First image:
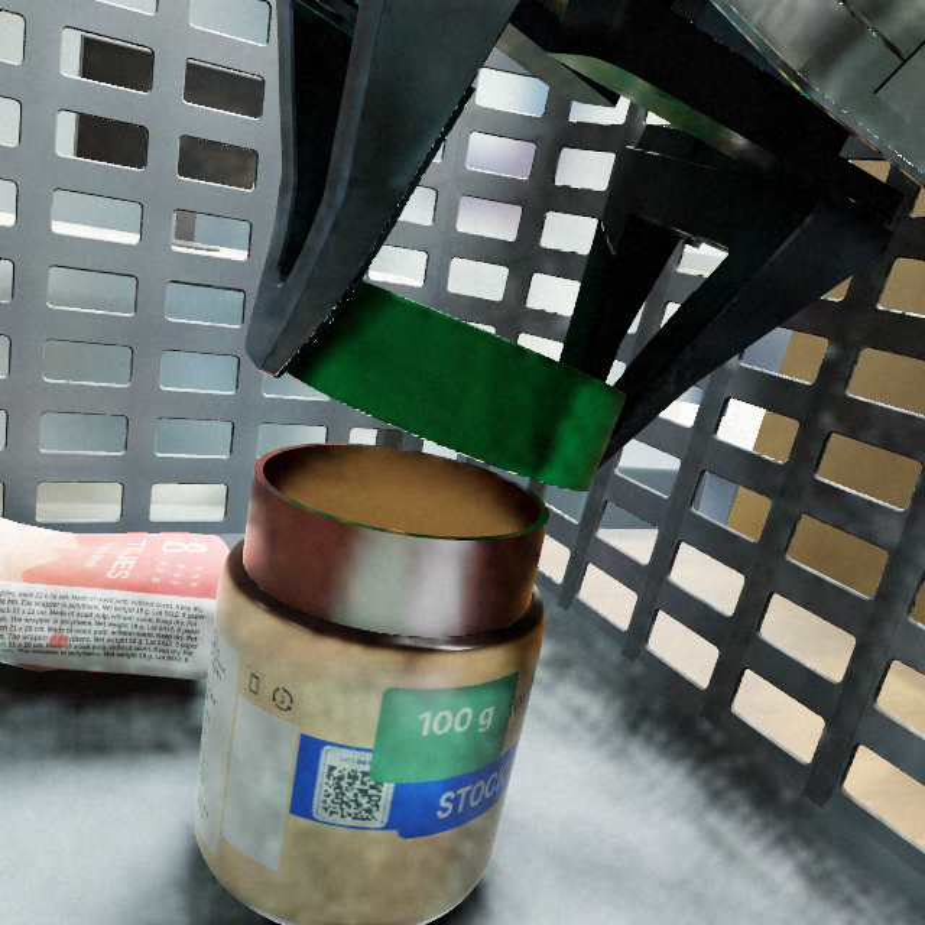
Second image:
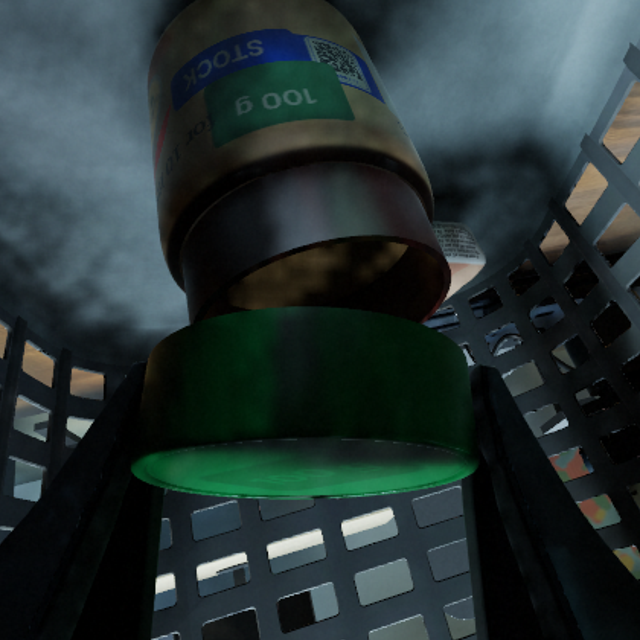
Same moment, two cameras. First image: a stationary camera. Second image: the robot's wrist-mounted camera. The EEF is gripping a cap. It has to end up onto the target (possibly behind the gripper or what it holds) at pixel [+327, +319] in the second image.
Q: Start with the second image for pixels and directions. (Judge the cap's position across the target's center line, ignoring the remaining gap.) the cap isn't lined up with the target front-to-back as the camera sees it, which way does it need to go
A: forward, toward the camera
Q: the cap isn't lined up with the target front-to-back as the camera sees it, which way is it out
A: back, away from the camera
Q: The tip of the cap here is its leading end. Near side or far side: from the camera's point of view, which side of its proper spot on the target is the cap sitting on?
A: Far side
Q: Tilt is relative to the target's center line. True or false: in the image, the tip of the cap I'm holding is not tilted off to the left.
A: True
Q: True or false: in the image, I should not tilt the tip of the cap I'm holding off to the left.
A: False
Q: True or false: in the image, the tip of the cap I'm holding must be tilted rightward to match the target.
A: False
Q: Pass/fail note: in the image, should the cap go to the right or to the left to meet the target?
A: To the right
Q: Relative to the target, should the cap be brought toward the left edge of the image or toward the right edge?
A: It should be brought toward the right edge.
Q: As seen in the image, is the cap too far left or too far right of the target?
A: Too far left
